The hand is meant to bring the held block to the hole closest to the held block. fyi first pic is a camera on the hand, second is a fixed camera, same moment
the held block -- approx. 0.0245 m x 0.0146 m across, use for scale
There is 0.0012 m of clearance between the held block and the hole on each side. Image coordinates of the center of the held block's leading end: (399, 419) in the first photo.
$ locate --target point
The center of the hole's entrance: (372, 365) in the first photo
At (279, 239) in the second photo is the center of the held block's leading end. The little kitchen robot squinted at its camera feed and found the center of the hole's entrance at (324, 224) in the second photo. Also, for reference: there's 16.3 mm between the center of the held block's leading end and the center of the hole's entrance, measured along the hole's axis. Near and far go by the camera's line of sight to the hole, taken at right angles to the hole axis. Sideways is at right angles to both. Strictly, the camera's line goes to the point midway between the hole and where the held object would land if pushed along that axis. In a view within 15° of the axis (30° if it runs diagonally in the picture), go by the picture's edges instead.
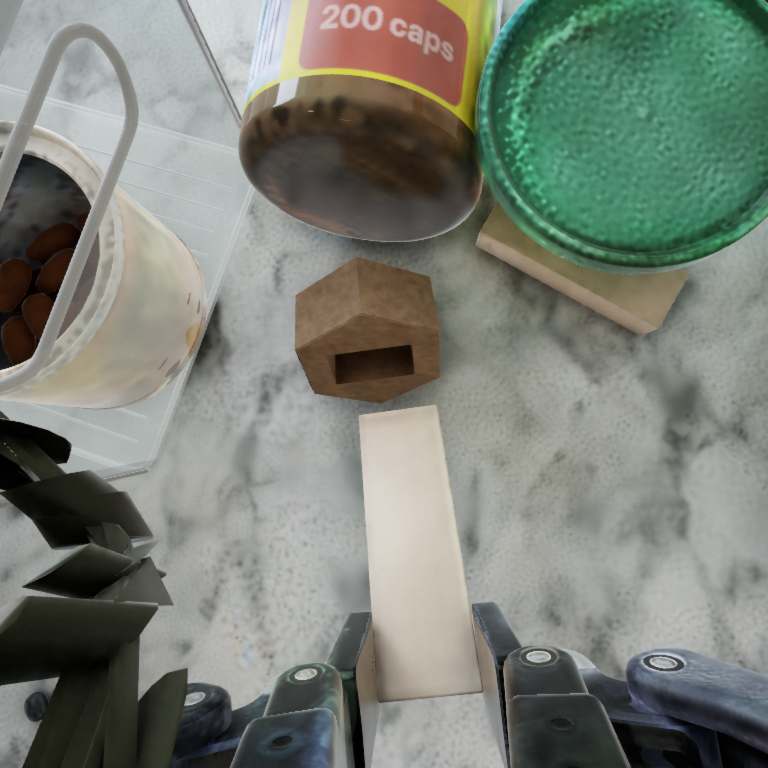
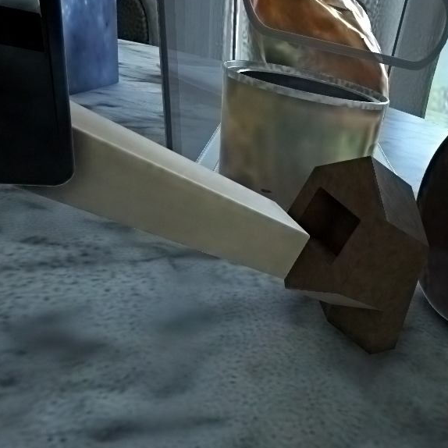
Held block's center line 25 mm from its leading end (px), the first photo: (408, 494)
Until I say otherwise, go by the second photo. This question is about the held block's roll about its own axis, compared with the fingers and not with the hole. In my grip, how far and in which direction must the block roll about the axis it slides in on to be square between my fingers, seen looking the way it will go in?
2° clockwise
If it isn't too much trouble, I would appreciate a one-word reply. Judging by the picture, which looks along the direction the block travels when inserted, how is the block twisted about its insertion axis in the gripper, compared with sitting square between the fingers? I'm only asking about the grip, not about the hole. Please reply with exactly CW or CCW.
CCW
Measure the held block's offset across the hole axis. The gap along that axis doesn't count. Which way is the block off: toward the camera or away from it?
Toward the camera, 4 mm.
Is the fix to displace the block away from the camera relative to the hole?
Yes
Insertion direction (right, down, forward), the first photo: [-0.09, -0.84, 0.54]
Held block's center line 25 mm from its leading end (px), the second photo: (202, 206)
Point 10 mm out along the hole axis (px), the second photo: (302, 212)
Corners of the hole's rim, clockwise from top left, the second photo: (319, 185), (361, 220), (330, 266), (293, 227)
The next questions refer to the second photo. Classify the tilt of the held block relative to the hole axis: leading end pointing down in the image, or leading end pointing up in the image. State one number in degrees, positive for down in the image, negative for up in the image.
-1
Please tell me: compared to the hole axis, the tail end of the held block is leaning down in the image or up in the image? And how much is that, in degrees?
1 degree down
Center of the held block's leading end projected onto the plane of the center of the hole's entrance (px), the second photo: (319, 256)
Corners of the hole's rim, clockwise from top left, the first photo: (326, 355), (412, 344), (414, 374), (336, 384)
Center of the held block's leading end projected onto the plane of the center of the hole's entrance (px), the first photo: (394, 377)
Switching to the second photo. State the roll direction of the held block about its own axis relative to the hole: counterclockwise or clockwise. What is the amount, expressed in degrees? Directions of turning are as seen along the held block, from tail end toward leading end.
1 degree counterclockwise
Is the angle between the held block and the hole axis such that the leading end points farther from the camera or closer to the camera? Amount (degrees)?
0 degrees
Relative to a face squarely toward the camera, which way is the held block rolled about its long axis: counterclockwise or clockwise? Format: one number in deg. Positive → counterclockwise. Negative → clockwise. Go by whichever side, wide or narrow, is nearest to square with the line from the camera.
-14
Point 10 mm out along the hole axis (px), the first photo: (374, 391)
